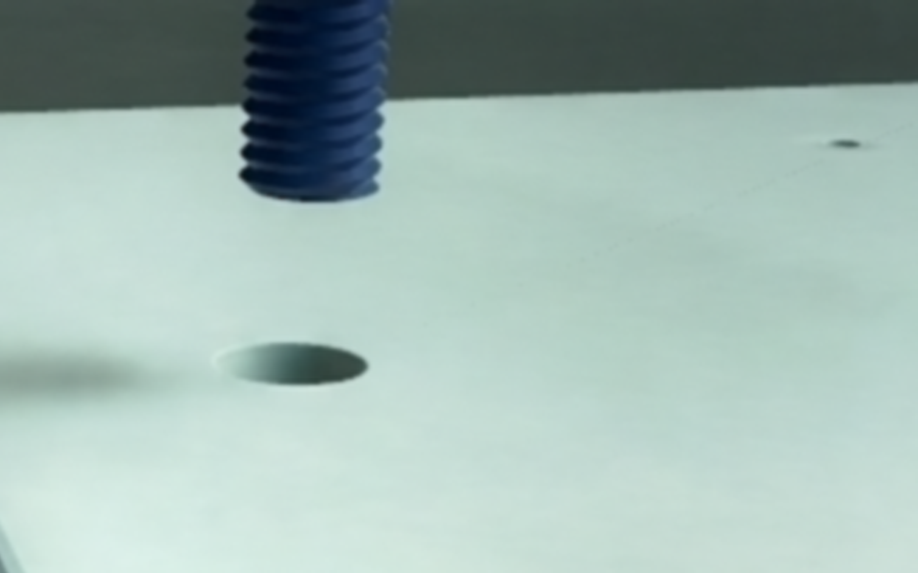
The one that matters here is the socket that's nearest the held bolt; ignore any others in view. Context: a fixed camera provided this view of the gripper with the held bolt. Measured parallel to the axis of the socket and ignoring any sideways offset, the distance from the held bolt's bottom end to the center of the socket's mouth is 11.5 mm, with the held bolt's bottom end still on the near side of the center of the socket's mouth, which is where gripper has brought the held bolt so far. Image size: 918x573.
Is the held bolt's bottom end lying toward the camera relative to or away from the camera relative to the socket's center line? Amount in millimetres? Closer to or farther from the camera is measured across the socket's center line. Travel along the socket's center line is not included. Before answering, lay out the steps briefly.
Leading end at (308, 186), socket at (290, 361)
Gap along the axis ≈ 11.5 mm
Pushed straight in, it lands at (297, 380)
Its miss has a component of 18.3 px toward the camera
Scale that way ≈ 4.74 px/mm
Offset = 18.3 / 4.74 = 3.9 mm
Answer: Toward, 3.9 mm
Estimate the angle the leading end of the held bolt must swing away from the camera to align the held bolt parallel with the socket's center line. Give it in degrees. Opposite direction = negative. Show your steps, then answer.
If it were straight, the held bolt would be seen about 77° from end-on
It's seen about 76° from end-on
Its rear end leans 77 - 76 = 1° toward the camera, so its leading end points away from the camera
Answer: -1
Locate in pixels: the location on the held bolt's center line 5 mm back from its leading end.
(313, 98)
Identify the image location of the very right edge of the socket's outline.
(366, 364)
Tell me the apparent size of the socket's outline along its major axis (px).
150 px
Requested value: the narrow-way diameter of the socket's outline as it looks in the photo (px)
42 px
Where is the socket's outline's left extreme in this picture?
(215, 359)
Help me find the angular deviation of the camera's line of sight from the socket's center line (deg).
74°
